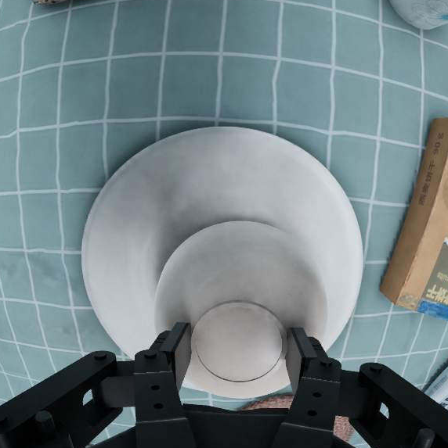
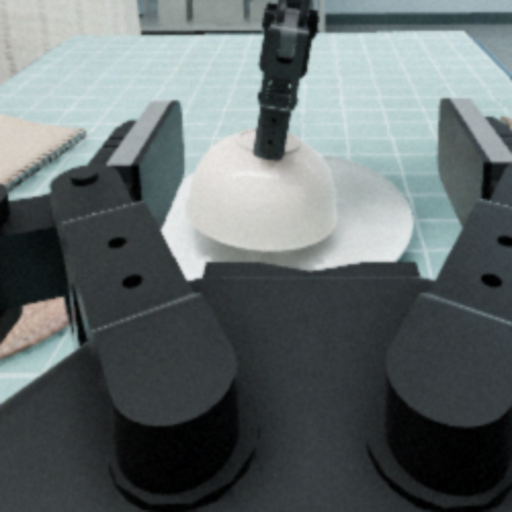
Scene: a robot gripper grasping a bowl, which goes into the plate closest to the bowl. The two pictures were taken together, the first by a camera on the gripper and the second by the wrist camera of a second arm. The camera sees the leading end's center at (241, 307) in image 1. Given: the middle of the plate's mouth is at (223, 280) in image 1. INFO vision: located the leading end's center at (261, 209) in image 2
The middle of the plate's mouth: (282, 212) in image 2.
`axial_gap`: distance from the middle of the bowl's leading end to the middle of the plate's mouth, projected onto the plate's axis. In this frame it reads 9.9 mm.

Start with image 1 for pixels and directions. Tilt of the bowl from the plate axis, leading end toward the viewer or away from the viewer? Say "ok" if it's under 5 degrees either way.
Away
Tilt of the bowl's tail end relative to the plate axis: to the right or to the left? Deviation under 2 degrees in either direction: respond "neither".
Left
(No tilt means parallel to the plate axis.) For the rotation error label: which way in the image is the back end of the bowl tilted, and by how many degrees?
Left, 4°
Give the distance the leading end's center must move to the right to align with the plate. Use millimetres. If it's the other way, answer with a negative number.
-10.3
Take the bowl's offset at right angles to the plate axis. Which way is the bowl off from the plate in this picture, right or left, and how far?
Right, 10.3 mm
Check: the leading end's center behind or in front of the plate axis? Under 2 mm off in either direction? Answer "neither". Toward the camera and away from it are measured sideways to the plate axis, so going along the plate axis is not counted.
Behind
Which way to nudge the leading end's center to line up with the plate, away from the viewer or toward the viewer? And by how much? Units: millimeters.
16.9 mm toward
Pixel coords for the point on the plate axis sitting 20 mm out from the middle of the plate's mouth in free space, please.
(223, 292)
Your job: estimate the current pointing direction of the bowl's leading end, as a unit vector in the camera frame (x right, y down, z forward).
[0.02, -0.20, 0.98]
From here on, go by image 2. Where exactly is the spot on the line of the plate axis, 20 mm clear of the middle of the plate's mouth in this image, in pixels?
(282, 189)
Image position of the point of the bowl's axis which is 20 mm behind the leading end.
(263, 185)
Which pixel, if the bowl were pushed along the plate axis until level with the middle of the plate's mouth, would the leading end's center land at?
(261, 221)
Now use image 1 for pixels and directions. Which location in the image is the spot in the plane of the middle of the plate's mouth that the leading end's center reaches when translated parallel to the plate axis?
(240, 300)
